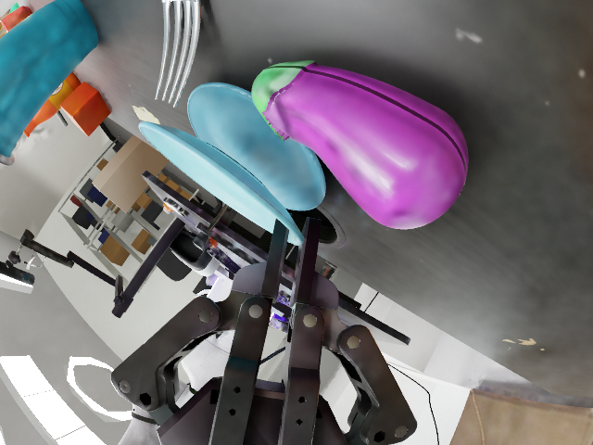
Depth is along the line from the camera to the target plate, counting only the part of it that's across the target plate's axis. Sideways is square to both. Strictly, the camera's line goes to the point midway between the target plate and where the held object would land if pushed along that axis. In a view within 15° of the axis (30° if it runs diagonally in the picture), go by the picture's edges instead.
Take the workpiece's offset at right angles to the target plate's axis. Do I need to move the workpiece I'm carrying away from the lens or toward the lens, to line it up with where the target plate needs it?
I need to move it away from the lens.

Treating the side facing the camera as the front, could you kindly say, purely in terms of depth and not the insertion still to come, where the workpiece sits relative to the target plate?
In front of it

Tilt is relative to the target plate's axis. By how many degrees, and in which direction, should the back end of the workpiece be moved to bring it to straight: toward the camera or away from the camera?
9°, toward the camera

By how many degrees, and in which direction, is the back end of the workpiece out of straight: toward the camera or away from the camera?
9°, away from the camera

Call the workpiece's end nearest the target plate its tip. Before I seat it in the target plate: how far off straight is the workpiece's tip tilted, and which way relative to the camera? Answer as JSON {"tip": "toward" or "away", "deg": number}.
{"tip": "toward", "deg": 9}

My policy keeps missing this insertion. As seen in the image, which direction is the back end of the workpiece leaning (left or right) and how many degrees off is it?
Right, 4 degrees

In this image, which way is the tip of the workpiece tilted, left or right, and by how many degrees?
Left, 4 degrees
